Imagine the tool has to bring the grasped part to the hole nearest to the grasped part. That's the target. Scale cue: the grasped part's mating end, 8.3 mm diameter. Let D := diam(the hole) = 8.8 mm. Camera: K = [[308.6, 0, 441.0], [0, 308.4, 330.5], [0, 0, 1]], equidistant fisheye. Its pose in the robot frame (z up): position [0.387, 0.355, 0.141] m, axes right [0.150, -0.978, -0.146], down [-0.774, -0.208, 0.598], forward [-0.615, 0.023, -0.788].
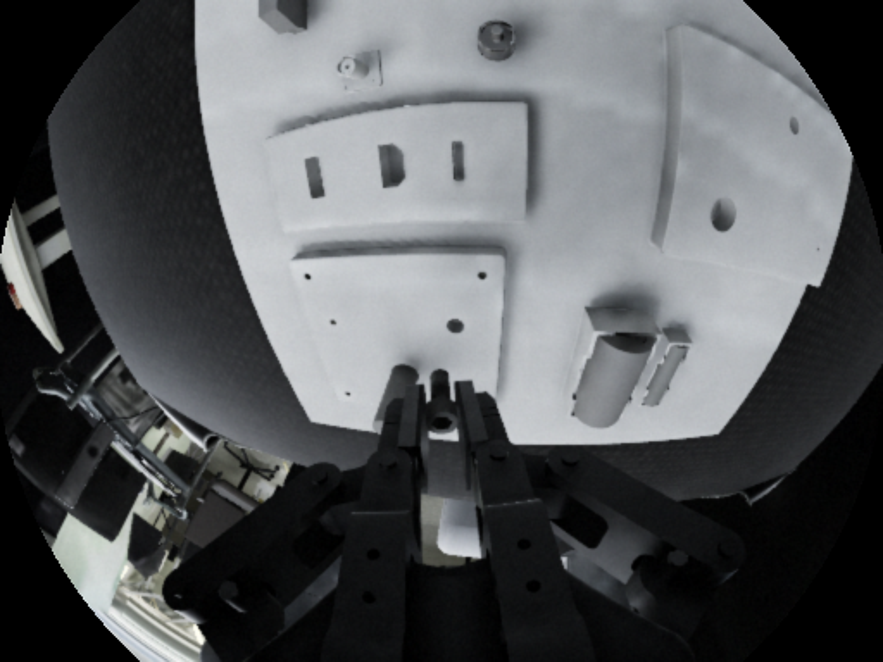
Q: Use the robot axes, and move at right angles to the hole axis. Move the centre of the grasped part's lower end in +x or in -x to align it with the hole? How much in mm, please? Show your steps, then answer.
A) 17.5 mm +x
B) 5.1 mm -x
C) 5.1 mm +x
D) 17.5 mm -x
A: Move right ≈ 2.8 mm, along [0.02, -1.00, 0.00]
Move away from the camera ≈ -5.0 mm, along [-1.00, -0.02, 0.00]
x: 2.8 × 0.02 + -5.0 × -1.0 = 5.1 mm
Answer: C
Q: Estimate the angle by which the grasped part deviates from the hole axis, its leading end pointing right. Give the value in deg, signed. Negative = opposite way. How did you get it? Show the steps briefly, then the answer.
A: Leading end at [439, 375]
20 mm back along its center line: [441, 407]
If it were straight, that would be at [431, 411]
The difference has a component of 8.4 px right
At about 2.55 px/mm, that's 8.4 / 2.55 = 3.3 mm
Its back end leans asin(3.3 / 20) = 9° that way, so its leading end points left
Answer: -9
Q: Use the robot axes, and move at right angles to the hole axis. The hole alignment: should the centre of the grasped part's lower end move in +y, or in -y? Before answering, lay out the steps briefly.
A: Move right ≈ 2.8 mm, along [0.02, -1.00, 0.00]
Move away from the camera ≈ -5.0 mm, along [-1.00, -0.02, 0.00]
y: 2.8 × -1.0 + -5.0 × -0.02 = -2.7 mm
Answer: -y
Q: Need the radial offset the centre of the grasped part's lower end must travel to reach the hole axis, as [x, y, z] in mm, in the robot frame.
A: [5.0, -2.8, 0.0]
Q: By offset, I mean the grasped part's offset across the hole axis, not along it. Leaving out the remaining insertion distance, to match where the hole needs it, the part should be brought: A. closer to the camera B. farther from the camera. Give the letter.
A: A
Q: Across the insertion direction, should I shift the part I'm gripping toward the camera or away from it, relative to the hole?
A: I should shift it toward the camera.
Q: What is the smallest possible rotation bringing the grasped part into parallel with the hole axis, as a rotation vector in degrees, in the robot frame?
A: [-9, -8, 0]
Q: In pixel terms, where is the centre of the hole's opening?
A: [455, 326]
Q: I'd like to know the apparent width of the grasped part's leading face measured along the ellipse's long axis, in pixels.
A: 19 px
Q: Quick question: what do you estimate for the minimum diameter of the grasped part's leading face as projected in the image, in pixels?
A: 14 px
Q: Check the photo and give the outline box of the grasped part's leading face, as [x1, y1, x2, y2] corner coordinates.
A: [430, 368, 448, 382]
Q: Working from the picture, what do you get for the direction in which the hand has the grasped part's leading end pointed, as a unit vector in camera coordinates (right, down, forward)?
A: [-0.04, -0.51, 0.86]
